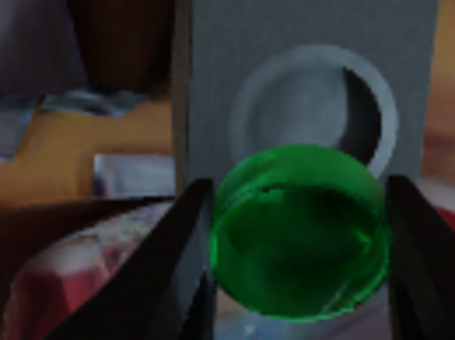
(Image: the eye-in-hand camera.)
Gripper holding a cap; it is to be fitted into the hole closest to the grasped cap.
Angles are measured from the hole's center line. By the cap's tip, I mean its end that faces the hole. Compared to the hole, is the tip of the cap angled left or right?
Right.

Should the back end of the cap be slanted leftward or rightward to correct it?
It should be slanted rightward.

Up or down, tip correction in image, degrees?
Down 17.1°

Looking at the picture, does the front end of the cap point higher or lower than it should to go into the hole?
higher

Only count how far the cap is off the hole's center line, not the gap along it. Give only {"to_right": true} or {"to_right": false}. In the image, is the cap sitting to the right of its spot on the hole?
{"to_right": false}

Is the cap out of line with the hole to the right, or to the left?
left

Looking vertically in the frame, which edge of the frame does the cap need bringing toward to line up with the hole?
The top edge
